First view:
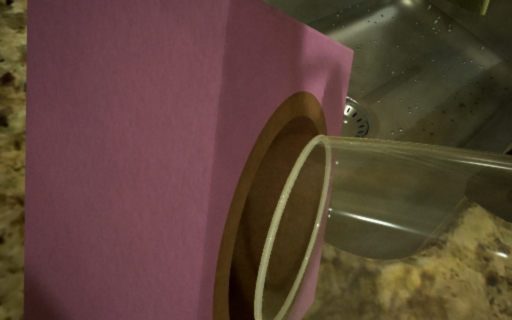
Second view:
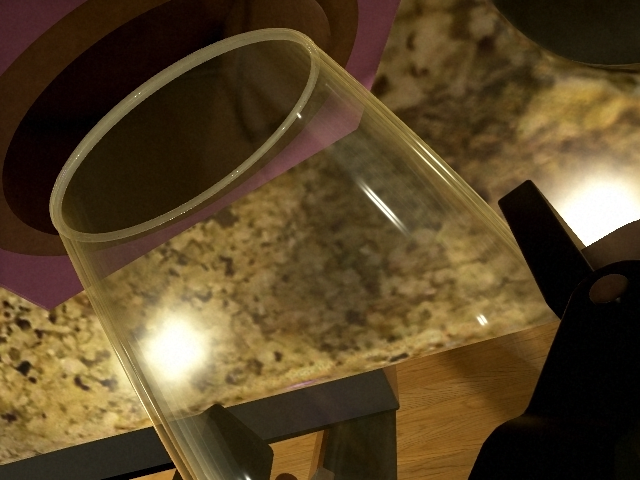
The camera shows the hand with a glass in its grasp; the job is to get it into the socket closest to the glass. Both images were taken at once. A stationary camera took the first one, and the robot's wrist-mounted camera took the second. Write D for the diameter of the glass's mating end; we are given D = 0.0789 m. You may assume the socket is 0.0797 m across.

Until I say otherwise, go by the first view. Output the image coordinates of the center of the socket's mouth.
(285, 229)

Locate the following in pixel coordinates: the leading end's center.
(295, 231)

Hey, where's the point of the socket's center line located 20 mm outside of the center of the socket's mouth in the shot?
(341, 244)

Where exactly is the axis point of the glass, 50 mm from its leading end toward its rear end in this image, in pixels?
(450, 282)

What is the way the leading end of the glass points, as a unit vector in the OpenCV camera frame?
[-0.91, -0.25, 0.34]

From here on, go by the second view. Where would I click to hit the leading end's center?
(195, 143)

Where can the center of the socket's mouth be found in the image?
(187, 130)

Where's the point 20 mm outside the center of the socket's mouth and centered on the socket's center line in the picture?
(235, 199)

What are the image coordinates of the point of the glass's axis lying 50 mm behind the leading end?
(330, 322)

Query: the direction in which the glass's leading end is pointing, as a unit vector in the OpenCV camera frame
[-0.61, -0.79, 0.11]

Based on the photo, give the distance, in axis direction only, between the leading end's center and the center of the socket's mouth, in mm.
3.9 mm

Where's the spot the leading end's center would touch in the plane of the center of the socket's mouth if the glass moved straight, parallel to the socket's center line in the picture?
(186, 130)

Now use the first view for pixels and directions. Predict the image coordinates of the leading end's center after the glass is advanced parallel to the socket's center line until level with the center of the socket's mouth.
(285, 228)

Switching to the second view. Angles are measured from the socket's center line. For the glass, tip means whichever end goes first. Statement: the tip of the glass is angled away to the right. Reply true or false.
false

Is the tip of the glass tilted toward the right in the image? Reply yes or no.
no

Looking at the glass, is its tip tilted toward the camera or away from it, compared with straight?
toward

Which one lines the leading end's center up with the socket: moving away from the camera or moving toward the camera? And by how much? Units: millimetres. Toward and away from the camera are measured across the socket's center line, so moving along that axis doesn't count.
away, 0.5 mm

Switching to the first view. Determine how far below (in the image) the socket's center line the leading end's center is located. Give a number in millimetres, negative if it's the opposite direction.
-0.2
